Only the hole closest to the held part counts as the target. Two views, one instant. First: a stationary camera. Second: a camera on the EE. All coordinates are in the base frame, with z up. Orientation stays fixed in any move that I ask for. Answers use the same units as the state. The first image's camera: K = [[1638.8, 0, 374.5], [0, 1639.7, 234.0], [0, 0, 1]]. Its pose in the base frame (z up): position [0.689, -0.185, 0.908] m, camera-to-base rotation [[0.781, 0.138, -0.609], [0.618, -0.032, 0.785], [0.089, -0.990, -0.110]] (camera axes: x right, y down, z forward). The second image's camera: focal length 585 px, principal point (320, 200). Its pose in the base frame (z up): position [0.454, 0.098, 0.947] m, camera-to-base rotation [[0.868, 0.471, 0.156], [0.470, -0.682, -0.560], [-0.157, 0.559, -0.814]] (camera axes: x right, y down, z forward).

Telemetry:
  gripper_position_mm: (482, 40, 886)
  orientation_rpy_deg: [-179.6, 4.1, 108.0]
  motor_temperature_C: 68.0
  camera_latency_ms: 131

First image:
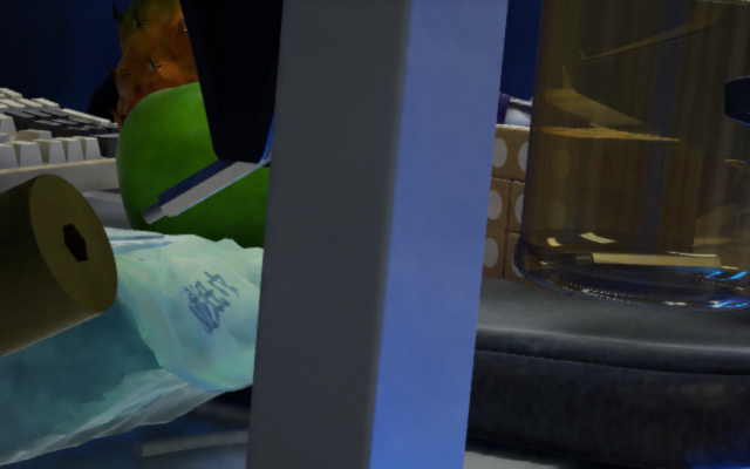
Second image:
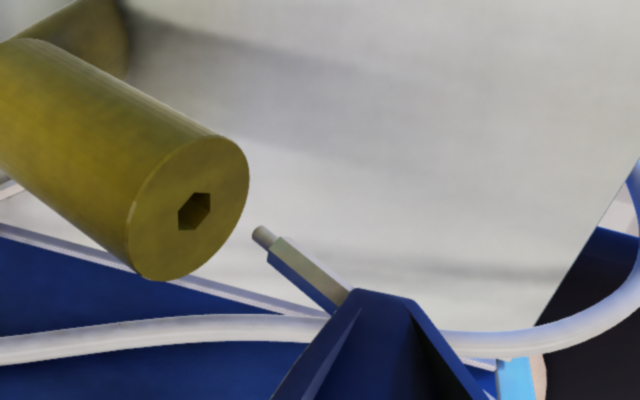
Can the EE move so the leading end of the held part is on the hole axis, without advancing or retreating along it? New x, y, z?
(483, 37, 887)
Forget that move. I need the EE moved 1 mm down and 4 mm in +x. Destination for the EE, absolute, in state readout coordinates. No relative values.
(486, 40, 885)
